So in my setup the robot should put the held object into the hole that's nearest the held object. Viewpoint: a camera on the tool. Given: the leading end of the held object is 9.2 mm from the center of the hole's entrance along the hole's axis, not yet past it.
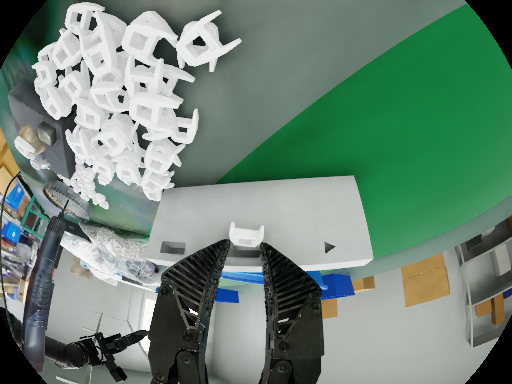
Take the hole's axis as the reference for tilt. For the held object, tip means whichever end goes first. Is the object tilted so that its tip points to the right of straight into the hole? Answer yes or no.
no
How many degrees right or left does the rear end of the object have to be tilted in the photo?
15.7° left.
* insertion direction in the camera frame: [0.17, 0.56, 0.81]
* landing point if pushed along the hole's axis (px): [247, 246]
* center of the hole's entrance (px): [243, 250]
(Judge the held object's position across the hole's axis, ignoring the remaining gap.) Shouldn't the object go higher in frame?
No
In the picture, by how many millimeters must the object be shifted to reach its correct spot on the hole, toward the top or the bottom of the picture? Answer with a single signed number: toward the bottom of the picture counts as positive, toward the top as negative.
+3.6 mm
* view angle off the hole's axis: 22.3°
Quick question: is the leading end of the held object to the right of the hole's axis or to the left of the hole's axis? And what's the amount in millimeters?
right, 3.4 mm
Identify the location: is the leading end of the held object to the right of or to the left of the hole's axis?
right
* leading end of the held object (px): [245, 242]
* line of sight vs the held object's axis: 17.3°
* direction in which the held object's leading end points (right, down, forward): [-0.10, 0.53, 0.84]
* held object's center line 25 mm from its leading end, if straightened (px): [236, 229]
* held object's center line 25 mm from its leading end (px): [246, 231]
